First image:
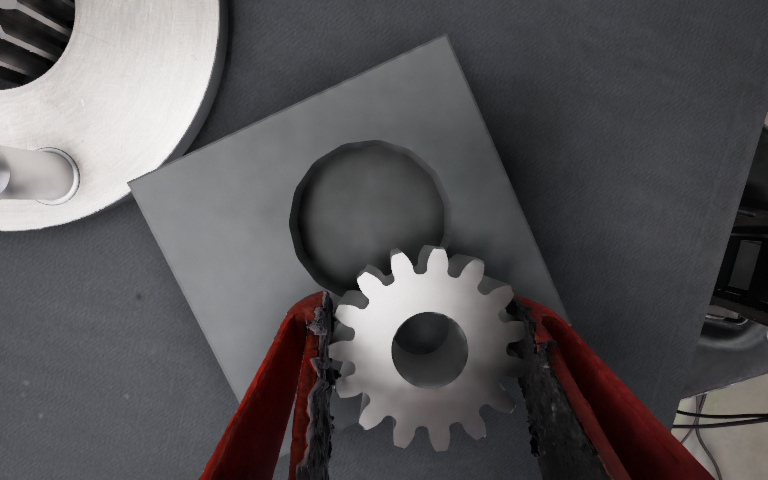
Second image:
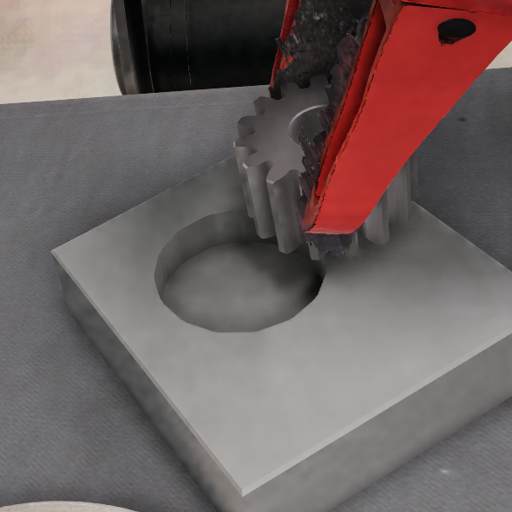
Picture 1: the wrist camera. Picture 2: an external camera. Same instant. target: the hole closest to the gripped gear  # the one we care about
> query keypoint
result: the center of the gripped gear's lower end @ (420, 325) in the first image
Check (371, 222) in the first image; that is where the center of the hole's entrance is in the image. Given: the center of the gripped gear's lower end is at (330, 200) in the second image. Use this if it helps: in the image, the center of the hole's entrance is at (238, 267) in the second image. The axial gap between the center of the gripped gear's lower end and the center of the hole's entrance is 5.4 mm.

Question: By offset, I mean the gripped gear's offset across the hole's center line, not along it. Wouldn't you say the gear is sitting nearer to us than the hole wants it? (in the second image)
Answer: No
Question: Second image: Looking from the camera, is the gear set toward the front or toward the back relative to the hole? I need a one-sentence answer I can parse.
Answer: It is set toward the back.
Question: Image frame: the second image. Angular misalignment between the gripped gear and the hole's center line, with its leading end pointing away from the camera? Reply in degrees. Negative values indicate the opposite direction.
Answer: 2
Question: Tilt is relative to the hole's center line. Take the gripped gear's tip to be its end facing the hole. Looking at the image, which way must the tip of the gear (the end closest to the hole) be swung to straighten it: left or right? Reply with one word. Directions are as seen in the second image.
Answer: left
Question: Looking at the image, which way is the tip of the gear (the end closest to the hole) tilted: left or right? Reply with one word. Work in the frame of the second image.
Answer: right
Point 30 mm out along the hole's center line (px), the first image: (369, 229)
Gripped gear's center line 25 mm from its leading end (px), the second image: (321, 127)
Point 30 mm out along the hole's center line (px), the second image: (228, 180)
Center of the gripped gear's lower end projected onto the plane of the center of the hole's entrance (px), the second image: (330, 214)
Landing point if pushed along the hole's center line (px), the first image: (418, 320)
